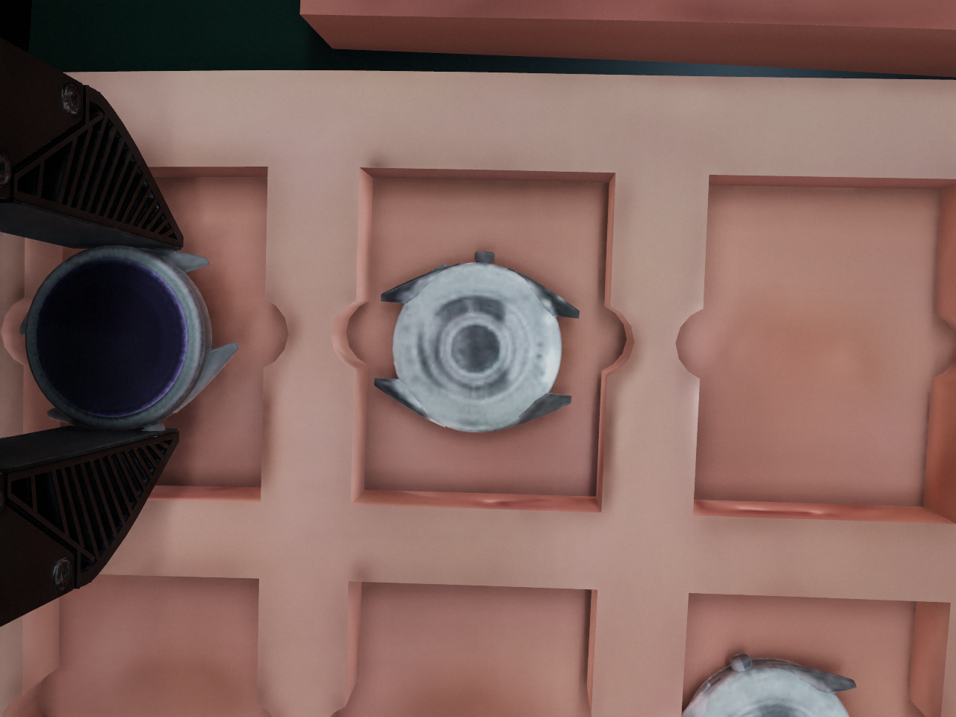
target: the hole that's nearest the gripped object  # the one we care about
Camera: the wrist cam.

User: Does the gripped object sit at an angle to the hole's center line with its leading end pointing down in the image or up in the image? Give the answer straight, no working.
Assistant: down
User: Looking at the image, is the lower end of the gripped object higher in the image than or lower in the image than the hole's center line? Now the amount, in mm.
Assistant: lower, 0.4 mm
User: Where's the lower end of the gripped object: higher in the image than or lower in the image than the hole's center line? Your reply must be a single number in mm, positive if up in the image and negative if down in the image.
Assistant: -0.4
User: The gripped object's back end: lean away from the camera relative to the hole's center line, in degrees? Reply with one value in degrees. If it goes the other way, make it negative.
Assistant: 1
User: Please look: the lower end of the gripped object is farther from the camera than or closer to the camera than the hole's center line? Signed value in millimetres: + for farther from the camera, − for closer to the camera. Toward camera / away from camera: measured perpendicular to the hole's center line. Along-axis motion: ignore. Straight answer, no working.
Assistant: 1.0
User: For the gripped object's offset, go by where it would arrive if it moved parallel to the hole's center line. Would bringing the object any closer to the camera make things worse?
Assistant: No
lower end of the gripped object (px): [133, 338]
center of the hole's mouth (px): [143, 335]
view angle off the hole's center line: 26°
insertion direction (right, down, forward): [0.06, -0.07, 1.00]
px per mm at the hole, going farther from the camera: 4.0
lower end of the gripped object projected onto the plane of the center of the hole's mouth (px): [140, 337]
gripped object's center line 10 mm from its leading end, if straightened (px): [111, 340]
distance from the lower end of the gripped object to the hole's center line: 1.0 mm
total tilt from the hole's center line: 4°
